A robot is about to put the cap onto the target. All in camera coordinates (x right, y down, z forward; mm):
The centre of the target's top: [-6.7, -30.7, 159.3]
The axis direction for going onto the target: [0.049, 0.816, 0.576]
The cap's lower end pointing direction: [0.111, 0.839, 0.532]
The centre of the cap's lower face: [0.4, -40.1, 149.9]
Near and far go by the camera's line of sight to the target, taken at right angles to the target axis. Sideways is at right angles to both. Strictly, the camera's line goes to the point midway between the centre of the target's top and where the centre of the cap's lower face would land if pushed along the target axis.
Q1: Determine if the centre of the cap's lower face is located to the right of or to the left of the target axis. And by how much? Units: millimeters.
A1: right, 8 mm
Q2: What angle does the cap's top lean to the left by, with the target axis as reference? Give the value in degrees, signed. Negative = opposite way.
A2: +3
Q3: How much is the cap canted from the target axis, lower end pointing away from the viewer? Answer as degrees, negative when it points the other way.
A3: -3
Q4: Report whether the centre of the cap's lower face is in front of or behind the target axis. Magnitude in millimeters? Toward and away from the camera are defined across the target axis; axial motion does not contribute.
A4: in front, 3 mm
